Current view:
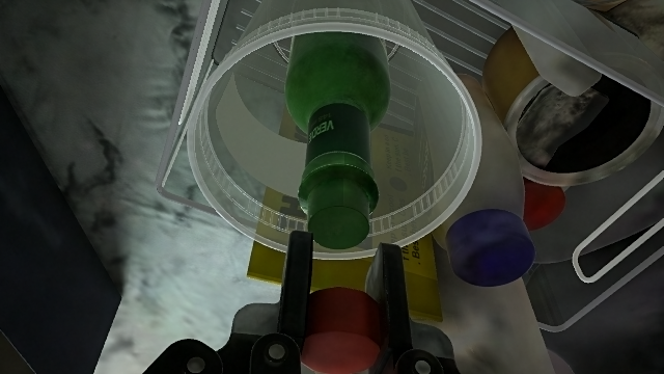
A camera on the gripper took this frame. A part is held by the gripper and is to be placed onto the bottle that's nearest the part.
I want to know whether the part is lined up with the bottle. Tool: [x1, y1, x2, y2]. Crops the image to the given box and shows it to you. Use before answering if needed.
[210, 144, 440, 374]
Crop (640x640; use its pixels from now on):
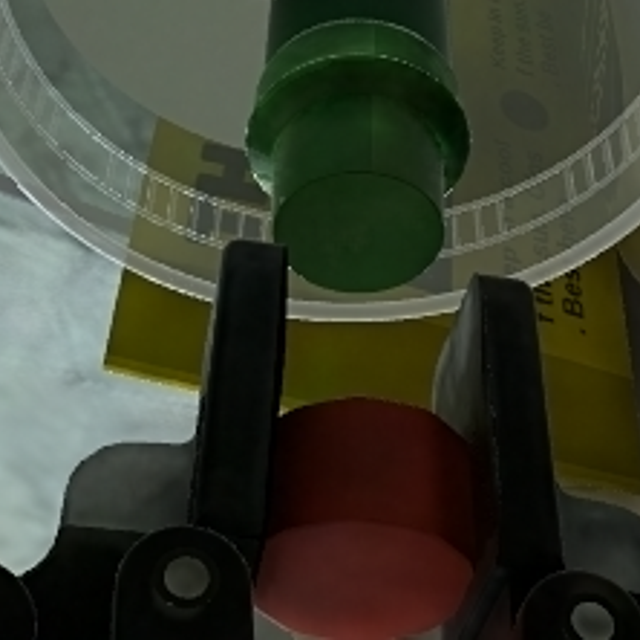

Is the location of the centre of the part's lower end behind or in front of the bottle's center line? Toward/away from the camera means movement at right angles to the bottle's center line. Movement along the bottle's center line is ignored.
Behind

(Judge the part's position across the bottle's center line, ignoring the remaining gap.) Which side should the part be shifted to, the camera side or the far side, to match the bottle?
The camera side, 7.4 mm.

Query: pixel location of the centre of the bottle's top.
(357, 235)

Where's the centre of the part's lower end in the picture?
(359, 463)

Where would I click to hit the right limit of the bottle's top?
(445, 236)

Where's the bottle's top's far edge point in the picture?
(357, 295)

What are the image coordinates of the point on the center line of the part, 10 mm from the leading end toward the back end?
(359, 546)

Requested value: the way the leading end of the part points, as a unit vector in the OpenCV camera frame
[0.01, -0.66, 0.75]

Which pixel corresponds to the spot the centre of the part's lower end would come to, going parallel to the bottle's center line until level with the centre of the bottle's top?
(360, 279)
